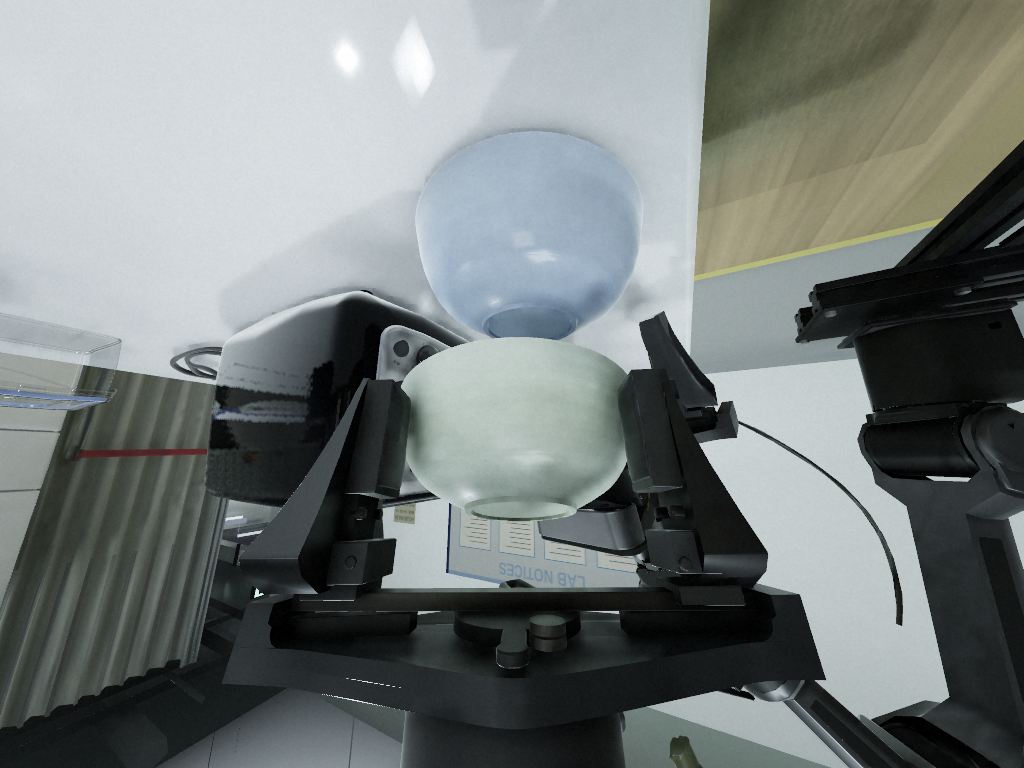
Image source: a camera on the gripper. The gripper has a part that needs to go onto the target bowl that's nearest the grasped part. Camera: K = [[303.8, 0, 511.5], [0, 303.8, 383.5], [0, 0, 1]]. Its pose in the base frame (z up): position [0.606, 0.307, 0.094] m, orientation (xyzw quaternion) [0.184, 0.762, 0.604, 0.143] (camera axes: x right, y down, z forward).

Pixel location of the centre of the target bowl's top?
(529, 328)

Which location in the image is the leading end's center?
(517, 409)

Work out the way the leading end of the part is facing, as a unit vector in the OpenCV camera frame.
[-0.01, -0.84, 0.54]

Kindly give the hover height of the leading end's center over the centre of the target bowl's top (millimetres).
45 mm

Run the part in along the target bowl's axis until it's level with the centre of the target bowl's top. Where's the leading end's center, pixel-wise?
(516, 338)

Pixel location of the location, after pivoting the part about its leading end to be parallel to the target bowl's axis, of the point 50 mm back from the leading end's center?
(517, 500)

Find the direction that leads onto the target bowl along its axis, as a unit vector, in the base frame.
[0.00, 0.00, -1.00]

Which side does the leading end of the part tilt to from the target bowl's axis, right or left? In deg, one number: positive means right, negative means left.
-0.9

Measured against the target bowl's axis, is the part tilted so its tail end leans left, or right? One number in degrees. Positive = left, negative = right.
-0.9

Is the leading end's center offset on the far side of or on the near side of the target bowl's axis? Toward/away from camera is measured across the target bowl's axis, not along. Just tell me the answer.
Far side

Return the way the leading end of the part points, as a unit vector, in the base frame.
[0.15, 0.29, -0.94]

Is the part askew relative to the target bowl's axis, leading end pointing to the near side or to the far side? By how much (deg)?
Far side, 19.3 degrees

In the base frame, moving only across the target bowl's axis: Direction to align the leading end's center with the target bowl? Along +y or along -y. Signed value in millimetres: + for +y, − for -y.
-10

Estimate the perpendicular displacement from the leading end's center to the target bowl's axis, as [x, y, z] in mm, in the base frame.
[-13.0, -9.6, 0.0]

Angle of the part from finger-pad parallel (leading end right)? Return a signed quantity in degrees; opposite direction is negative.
-0.2

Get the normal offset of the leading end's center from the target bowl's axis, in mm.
16 mm
